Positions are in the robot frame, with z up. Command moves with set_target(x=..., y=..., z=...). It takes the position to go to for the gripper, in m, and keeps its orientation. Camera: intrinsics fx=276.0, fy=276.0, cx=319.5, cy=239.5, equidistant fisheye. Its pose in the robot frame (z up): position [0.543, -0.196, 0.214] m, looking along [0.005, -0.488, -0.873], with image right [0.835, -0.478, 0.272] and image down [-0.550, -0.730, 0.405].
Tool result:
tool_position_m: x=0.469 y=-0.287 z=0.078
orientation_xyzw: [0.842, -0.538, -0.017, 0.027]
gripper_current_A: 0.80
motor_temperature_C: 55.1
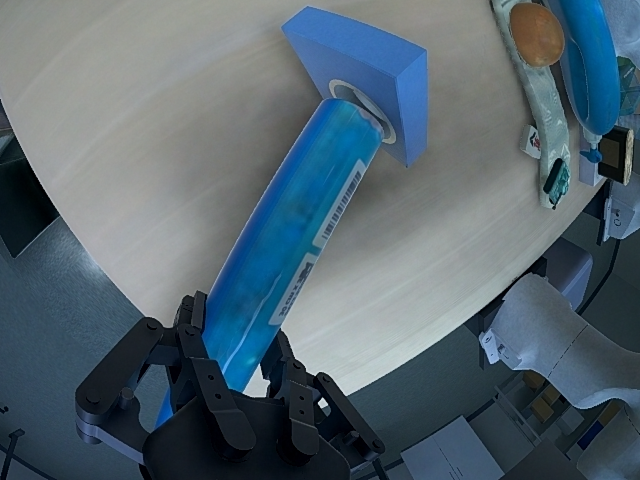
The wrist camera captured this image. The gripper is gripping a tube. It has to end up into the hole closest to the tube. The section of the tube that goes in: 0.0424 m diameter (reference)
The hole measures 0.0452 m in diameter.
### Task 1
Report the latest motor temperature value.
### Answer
55.1 C
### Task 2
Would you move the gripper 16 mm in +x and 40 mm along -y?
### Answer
set_target(x=0.485, y=-0.327, z=0.078)
